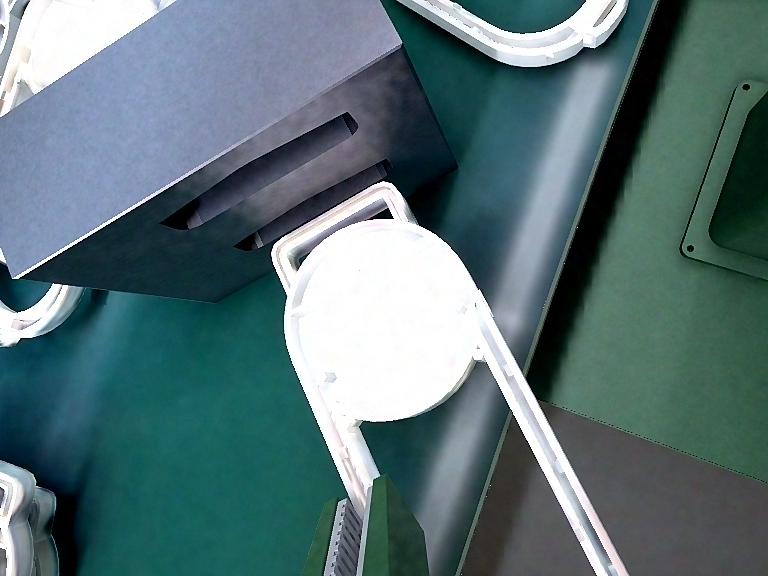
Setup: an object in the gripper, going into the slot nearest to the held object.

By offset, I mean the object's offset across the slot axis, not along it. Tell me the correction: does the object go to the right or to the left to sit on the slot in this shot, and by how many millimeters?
To the left, 4.6 millimeters

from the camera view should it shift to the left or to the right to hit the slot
to the left

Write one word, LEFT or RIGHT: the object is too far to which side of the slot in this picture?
RIGHT

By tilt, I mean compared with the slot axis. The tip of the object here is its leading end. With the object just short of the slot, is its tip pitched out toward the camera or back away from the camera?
Back away from the camera

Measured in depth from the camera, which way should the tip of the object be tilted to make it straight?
Toward the camera

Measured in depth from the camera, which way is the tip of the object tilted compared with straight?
Away from the camera
